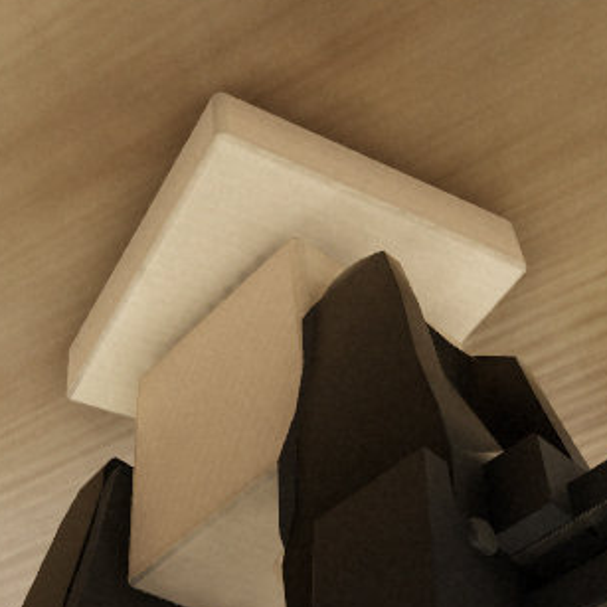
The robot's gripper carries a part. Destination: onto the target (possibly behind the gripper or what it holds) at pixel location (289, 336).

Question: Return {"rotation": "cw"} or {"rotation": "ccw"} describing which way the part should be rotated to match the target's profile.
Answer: {"rotation": "ccw"}

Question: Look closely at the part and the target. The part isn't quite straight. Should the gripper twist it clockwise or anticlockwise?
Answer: anticlockwise

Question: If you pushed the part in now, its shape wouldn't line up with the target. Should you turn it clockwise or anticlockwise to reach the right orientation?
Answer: Turn it anticlockwise.

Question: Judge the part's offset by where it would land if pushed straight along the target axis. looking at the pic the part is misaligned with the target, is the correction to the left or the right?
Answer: to the left

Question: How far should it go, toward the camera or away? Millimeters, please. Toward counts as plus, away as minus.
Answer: +1.9 mm

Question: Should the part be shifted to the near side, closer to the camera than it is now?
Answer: Yes

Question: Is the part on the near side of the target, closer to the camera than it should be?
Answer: No
